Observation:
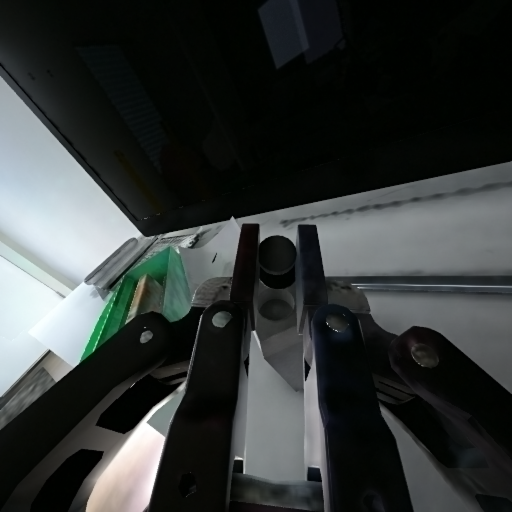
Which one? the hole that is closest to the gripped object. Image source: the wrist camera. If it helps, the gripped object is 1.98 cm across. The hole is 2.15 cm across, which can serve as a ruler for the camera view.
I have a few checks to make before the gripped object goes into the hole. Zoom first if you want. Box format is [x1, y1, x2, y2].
[190, 220, 340, 370]
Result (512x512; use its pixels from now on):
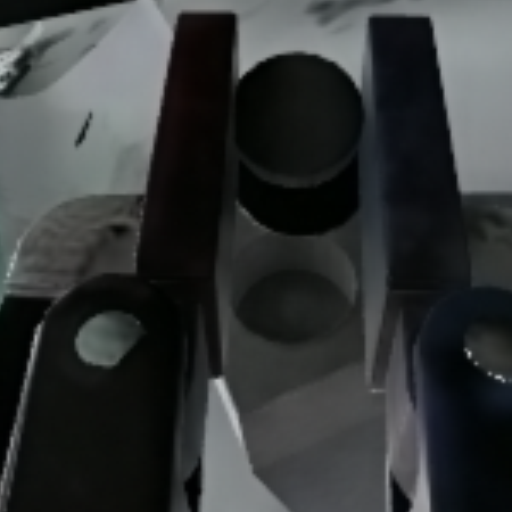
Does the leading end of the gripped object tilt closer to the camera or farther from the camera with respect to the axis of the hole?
Farther
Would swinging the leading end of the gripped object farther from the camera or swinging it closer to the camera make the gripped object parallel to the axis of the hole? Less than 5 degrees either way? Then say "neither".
Closer
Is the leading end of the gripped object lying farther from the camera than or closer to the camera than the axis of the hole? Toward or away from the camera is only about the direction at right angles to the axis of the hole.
Farther
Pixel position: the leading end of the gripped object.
(300, 172)
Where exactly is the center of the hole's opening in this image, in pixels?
(290, 282)
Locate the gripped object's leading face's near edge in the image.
(305, 240)
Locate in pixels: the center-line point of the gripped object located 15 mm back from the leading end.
(296, 132)
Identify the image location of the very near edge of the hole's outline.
(294, 344)
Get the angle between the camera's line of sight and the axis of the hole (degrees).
29.8
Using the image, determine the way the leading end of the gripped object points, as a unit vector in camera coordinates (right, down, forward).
[0.12, 0.39, 0.91]
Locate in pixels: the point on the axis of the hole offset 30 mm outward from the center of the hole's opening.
(280, 171)
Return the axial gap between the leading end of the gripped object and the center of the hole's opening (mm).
26.2
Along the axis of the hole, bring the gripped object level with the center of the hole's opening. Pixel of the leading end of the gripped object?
(305, 267)
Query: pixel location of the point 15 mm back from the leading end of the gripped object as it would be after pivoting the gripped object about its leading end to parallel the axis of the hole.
(295, 99)
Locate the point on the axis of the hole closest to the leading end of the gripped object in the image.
(282, 188)
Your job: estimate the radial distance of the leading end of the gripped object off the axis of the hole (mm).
3.8
